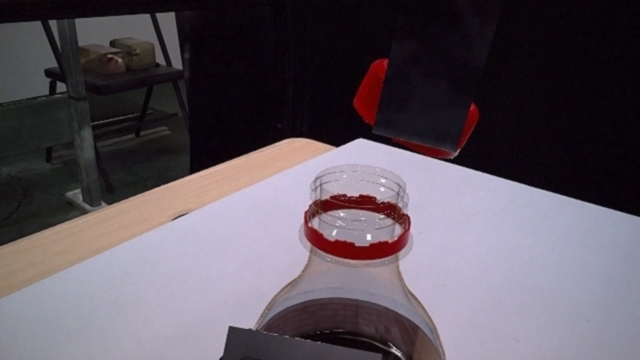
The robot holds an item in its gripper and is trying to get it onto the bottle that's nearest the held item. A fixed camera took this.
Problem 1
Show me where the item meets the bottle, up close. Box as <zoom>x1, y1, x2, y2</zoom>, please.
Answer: <zoom>280, 0, 560, 280</zoom>
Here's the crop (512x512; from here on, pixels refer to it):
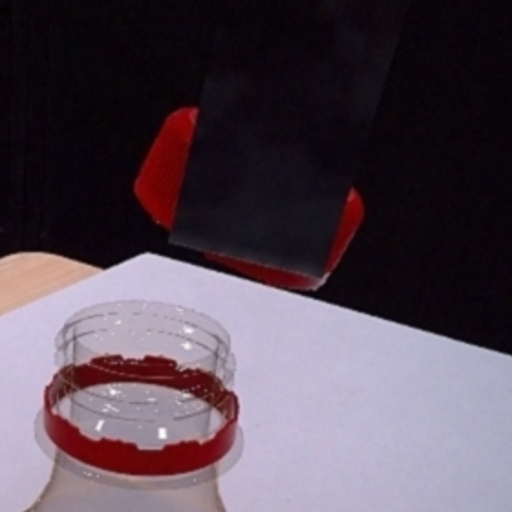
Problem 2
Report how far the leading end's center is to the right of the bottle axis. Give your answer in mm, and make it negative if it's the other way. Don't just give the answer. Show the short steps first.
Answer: Leading end at (228, 232), bottle at (146, 331)
Gap along the axis ≈ 16.7 mm
Pushed straight on, it lands at (216, 339)
Its miss has a component of 70.1 px to the right
Scale that way ≈ 6.76 px/mm
Offset = 70.1 / 6.76 = 10.4 mm
Answer: 10.4
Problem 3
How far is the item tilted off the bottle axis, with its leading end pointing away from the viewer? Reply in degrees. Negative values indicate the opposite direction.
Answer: 1
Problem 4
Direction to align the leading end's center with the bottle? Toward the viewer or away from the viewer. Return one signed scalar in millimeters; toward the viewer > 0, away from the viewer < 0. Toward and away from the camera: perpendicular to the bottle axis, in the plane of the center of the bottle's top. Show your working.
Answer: Leading end at (228, 232), bottle at (146, 331)
Gap along the axis ≈ 16.7 mm
Pushed straight on, it lands at (216, 339)
Its miss has a component of 0.7 px toward the viewer
Scale that way ≈ 2.75 px/mm
Offset = 0.7 / 2.75 = 0.3 mm
Answer: -0.3
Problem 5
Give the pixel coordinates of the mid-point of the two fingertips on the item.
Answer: (255, 203)
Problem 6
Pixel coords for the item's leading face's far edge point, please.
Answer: (229, 200)
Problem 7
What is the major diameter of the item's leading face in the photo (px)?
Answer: 212
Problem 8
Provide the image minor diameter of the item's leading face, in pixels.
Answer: 63
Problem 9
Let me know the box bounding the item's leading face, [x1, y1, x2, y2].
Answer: [133, 178, 323, 292]
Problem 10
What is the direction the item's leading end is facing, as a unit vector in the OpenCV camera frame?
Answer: [-0.40, 0.80, 0.44]
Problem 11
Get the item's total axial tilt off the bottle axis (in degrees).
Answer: 21
